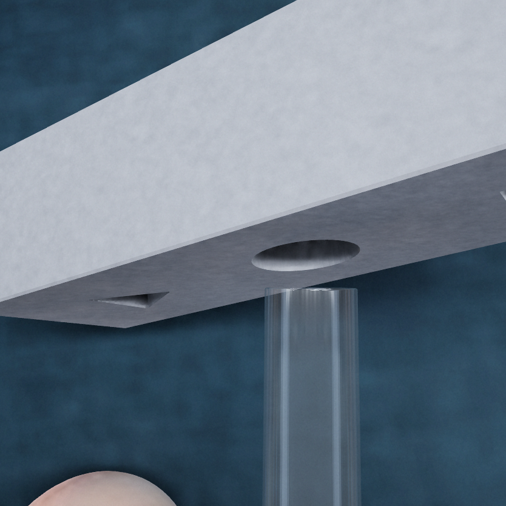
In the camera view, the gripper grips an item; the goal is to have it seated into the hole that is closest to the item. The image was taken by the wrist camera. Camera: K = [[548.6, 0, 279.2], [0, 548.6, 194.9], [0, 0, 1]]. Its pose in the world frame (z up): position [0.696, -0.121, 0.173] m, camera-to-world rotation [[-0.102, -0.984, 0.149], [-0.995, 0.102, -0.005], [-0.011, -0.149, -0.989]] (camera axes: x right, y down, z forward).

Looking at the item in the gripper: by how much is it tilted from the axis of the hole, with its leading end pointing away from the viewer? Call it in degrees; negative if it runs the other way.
-11.0

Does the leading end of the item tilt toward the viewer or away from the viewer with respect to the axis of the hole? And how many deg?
toward, 11.0 degrees

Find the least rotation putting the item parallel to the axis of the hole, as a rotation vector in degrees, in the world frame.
[1, 11, 6]

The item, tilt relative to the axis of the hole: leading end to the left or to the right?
right

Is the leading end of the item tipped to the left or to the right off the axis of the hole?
right

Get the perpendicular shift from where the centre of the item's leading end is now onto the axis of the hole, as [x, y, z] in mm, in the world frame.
[0.1, 0.3, 0.4]
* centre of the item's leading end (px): (311, 288)
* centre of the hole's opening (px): (305, 256)
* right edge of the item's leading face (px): (357, 288)
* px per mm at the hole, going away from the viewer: 1.2
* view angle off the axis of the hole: 74.8 degrees
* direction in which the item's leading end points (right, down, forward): [0.01, -0.98, 0.18]
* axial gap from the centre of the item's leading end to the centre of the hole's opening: 7.0 mm
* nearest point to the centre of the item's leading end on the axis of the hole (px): (309, 287)
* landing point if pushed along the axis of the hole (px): (307, 257)
